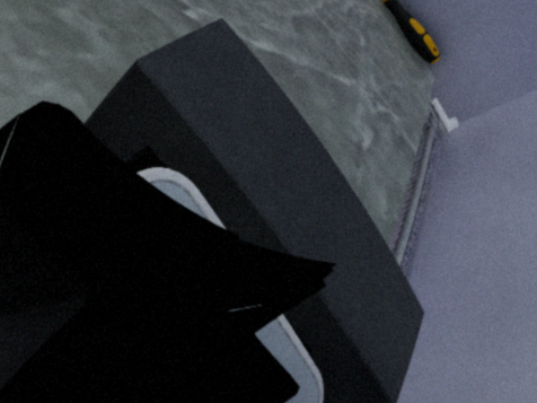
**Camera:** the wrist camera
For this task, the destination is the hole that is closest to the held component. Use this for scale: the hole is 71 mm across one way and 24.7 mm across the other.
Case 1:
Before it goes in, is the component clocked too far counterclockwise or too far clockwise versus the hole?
clockwise

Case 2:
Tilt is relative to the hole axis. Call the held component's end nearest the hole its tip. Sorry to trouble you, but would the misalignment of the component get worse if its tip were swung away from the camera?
No

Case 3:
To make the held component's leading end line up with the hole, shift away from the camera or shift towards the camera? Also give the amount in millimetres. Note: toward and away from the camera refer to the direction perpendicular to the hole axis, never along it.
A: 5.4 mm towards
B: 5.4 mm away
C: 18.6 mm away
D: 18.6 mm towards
C

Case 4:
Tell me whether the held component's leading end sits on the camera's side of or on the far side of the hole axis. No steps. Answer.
Camera's side
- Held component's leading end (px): (230, 290)
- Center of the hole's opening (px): (207, 265)
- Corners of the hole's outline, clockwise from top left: (100, 181), (144, 140), (312, 352), (251, 359)
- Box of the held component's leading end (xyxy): [115, 165, 327, 381]
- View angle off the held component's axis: 61°
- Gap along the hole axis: 15.4 mm
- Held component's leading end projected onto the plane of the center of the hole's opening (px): (260, 247)
